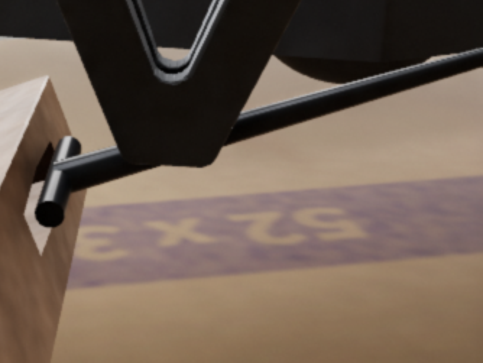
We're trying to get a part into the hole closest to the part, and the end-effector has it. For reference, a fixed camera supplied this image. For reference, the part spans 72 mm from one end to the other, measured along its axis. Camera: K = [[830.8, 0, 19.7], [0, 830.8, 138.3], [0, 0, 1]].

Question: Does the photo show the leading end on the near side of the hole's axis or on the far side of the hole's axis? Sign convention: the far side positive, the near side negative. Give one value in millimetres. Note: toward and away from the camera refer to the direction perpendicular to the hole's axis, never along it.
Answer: 1.1
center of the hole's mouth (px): x=46, y=192
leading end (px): x=47, y=181
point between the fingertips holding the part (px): x=167, y=156
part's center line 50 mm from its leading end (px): x=343, y=96
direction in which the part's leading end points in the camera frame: [-0.92, 0.28, 0.27]

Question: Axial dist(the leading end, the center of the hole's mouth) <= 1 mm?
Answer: yes
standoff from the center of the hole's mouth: 0.4 mm
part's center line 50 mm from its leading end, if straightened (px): x=343, y=95
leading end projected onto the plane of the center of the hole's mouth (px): x=44, y=182
